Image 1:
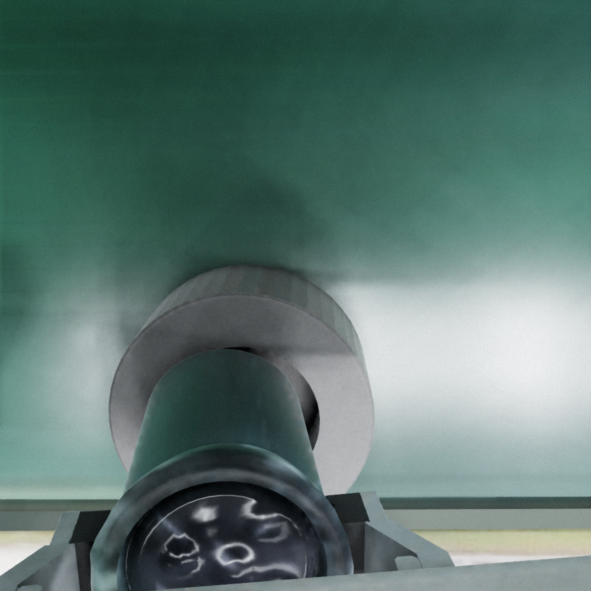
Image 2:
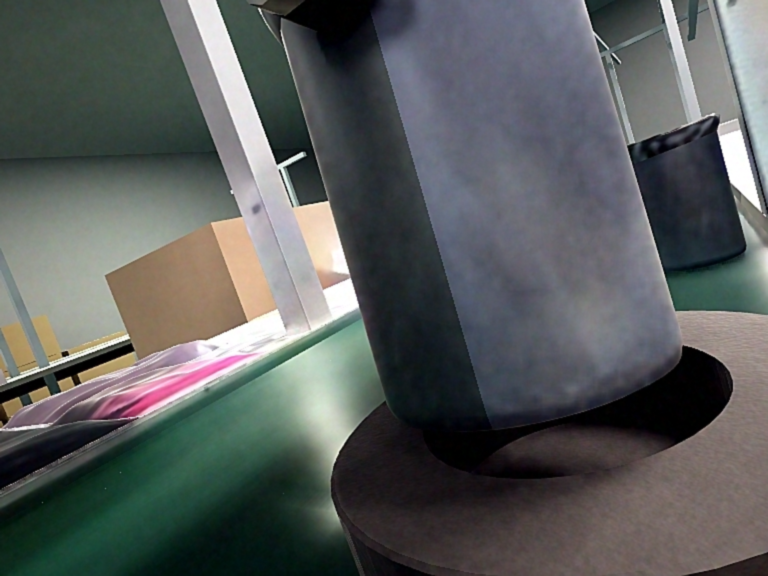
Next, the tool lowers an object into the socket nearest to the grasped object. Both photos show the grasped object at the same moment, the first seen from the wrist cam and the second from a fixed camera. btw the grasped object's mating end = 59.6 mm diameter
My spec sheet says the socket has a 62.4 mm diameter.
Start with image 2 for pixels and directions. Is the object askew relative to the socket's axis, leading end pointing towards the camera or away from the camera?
towards

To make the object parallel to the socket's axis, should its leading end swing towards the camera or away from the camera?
away

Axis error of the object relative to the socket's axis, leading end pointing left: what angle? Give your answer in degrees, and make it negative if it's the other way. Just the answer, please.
1.2

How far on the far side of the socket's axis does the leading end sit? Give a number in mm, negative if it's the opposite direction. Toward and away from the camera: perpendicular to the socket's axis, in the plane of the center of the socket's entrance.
-4.0
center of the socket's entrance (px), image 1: x=241, y=421
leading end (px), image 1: x=224, y=418
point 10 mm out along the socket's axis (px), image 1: x=238, y=432
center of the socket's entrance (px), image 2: x=559, y=394
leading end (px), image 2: x=526, y=381
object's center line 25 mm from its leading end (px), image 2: x=494, y=268
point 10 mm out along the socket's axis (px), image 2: x=546, y=352
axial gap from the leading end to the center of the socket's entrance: 6.1 mm
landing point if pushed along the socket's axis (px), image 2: x=535, y=408
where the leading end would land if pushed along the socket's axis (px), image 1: x=226, y=412

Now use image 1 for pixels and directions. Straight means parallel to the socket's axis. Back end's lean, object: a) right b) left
a

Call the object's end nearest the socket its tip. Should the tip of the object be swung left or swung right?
It should be swung right.
